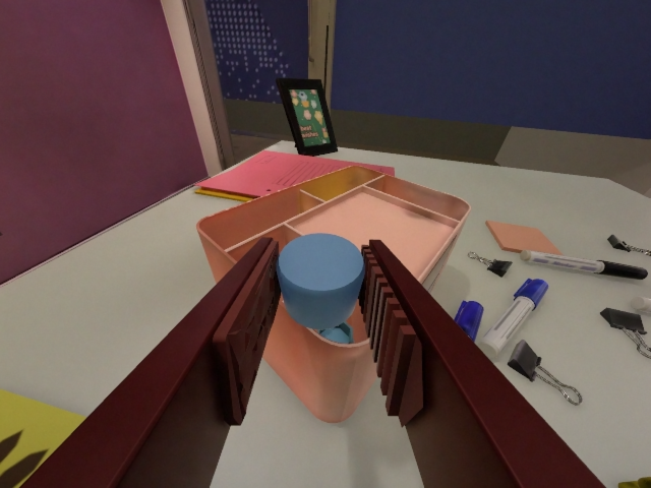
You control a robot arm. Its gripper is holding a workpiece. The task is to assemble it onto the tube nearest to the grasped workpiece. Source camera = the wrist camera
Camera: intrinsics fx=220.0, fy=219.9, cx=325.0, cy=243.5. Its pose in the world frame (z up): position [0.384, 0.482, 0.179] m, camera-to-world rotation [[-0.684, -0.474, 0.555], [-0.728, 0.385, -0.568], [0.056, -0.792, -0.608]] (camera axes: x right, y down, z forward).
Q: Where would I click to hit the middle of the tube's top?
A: (335, 333)
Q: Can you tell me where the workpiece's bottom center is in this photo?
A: (320, 299)
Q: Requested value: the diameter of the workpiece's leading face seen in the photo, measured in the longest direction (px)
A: 69 px
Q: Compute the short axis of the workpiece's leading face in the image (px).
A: 57 px
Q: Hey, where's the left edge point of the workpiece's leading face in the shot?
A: (286, 296)
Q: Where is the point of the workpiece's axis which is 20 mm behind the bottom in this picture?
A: (321, 259)
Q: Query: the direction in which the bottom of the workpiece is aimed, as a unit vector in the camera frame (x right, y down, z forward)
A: [-0.03, 0.78, 0.62]
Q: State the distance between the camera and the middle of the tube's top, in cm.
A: 12.8 cm
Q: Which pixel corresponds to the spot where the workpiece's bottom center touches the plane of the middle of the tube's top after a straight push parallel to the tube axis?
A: (316, 356)
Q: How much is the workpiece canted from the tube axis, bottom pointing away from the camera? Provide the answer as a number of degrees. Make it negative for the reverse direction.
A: 1
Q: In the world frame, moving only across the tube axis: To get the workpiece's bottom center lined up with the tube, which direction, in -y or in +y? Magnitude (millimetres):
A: -y, 16 mm
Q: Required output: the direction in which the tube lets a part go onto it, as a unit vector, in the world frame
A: [0.00, 0.00, -1.00]
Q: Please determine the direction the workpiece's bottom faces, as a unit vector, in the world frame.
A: [0.00, -0.03, -1.00]
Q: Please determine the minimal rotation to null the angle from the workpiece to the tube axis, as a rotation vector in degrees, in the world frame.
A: [2, 0, 0]
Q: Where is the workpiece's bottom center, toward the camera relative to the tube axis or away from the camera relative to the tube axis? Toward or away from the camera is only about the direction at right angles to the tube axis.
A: Toward
